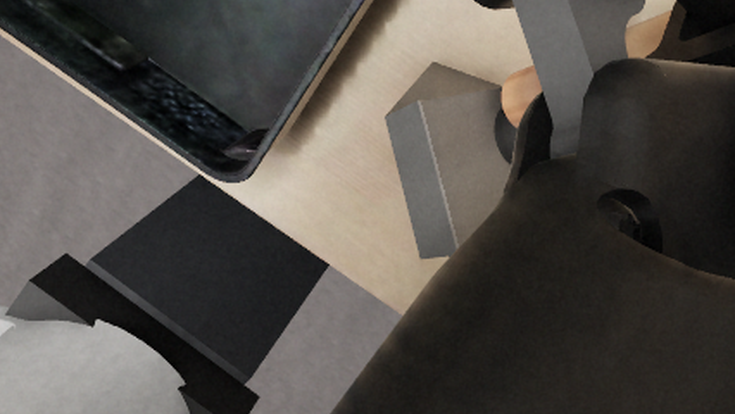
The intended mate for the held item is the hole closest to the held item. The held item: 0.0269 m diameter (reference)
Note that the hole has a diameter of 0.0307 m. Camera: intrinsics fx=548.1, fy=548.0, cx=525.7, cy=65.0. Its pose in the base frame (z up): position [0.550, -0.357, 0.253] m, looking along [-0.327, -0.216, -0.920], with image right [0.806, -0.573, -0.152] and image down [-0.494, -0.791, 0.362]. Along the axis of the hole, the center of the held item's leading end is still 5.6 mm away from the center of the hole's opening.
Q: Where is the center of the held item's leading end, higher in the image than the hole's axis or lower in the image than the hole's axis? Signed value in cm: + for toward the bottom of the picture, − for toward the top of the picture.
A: -1.31
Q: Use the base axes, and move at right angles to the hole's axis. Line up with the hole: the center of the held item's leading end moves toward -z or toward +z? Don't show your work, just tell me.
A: +z
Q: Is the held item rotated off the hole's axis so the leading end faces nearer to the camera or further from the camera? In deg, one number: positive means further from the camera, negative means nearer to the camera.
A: 4
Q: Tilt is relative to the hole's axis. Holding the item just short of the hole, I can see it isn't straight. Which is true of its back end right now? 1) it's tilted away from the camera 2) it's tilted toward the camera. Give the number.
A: 2
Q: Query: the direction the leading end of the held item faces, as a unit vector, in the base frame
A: [-0.88, 0.01, -0.47]
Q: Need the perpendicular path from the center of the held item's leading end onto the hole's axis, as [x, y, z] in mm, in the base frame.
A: [-2.9, -11.1, 6.6]
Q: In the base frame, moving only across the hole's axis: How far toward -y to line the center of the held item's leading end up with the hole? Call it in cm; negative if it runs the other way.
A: 1.11
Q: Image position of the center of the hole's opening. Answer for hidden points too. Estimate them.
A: (521, 135)
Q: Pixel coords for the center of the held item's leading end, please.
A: (523, 102)
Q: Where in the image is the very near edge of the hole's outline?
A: (496, 145)
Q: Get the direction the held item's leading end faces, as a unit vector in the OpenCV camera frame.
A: [-0.64, 0.26, 0.72]
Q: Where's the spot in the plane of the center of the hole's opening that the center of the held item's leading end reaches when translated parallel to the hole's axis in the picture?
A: (515, 105)
